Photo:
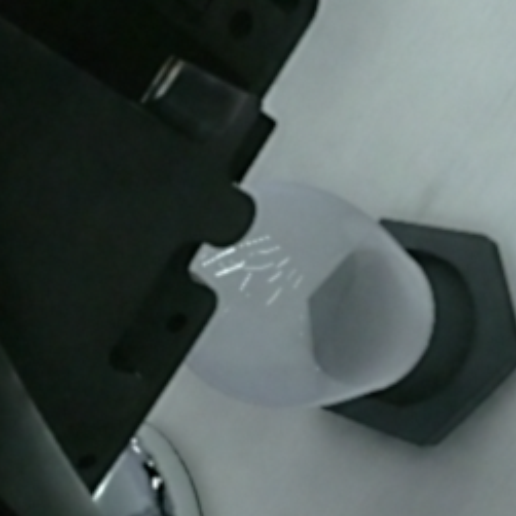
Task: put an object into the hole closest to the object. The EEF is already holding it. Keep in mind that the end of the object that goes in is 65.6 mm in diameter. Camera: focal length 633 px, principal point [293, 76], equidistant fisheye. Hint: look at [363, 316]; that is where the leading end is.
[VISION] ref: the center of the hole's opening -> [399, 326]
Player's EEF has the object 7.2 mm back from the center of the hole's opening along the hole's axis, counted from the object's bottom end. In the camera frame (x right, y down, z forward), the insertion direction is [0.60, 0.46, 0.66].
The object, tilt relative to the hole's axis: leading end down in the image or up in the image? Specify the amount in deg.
1° up

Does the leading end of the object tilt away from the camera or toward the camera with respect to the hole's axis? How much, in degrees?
4° away

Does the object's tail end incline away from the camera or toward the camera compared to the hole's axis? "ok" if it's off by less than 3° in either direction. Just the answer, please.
toward

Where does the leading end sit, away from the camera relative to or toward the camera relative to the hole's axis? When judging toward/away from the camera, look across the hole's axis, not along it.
away

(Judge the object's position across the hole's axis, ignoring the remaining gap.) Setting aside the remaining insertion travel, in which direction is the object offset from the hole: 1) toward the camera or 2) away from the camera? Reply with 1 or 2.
2

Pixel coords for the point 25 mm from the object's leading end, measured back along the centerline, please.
[332, 308]

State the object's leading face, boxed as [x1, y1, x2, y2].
[300, 244, 434, 391]

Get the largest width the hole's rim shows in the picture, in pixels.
161

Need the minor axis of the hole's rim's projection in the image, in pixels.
140

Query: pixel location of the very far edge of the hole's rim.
[336, 306]

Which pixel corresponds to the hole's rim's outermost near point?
[471, 347]

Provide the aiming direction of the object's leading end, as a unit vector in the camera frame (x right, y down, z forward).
[0.56, 0.43, 0.71]

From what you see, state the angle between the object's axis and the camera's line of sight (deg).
29

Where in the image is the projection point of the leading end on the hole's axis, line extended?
[391, 323]

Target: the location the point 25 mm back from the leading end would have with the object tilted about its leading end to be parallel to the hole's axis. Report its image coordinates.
[329, 305]

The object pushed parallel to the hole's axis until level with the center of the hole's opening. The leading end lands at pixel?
[372, 319]
